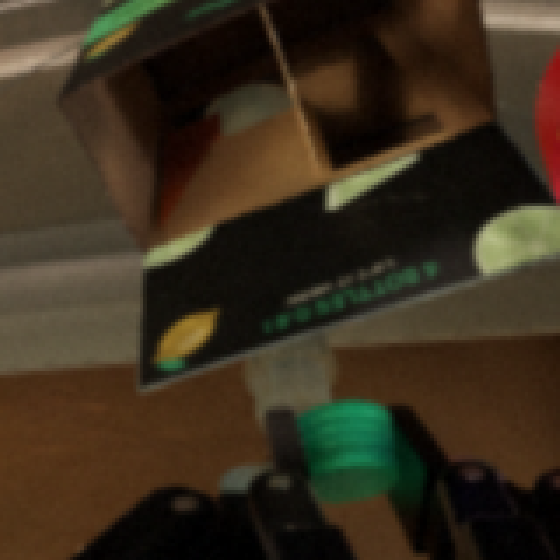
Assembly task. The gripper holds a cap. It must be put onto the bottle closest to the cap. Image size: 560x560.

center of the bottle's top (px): [296, 418]
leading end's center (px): [341, 423]
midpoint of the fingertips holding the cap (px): [338, 439]
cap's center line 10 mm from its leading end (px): [345, 460]
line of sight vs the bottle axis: 51.2°
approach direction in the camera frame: [0.03, -0.76, 0.65]
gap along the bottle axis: 4.1 mm
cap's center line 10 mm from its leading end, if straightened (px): [346, 455]
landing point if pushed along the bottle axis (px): [339, 410]
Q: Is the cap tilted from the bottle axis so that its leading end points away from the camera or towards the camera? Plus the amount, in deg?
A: 12.4° towards
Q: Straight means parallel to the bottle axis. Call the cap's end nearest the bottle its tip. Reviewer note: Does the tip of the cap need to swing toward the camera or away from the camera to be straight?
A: The tip needs to swing 12.4° away from the camera.
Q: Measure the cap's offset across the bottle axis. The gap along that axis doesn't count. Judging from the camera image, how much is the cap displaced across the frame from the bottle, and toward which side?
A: 11.0 mm toward the right
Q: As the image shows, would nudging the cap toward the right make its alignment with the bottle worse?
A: Yes
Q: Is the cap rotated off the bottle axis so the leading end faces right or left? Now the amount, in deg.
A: 1.5° right
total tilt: 12.5°
